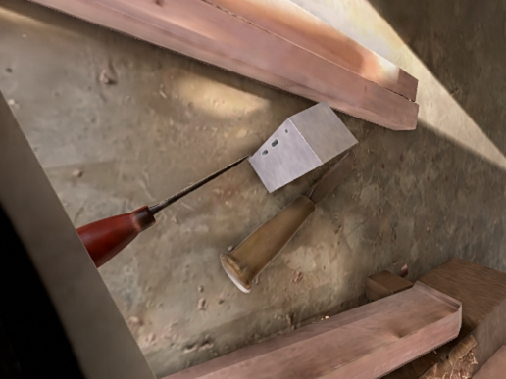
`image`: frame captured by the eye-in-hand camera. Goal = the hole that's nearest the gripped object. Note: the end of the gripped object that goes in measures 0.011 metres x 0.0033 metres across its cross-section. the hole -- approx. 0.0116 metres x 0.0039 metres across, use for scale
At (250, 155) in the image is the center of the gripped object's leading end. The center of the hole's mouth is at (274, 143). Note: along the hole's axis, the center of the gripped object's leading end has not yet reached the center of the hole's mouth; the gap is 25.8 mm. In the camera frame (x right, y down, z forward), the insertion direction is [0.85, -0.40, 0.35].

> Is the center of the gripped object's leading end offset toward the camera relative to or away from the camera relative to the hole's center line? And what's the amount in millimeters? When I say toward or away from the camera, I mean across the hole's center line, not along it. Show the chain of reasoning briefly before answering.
Leading end at (250, 155), hole at (274, 143)
Gap along the axis ≈ 25.8 mm
Pushed straight in, it lands at (274, 143)
Its miss has a component of 0.1 px toward the camera
Scale that way ≈ 0.71 px/mm
Offset = 0.1 / 0.71 = 0.1 mm
Final answer: Toward, 0.1 mm
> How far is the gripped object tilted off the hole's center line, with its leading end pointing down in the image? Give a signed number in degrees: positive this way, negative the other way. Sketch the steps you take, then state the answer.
Leading end at (250, 155)
50 mm back along its center line: (198, 183)
If it were straight, that would be at (197, 182)
The difference has a component of 1.4 px down in the image
At about 1.36 px/mm, that's 1.4 / 1.36 = 1.0 mm
Its tail end leans asin(1.0 / 50) = 1° that way, so its leading end points up in the image
Final answer: -1
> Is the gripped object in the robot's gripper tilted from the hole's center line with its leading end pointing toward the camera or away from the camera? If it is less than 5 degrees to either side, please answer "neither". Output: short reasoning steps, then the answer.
If it were straight, the gripped object would be seen about 61° from end-on
It's seen about 61° from end-on
Its tail end leans 61 - 61 = 0°
Final answer: neither
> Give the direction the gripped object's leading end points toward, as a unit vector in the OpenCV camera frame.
[0.84, -0.42, 0.34]
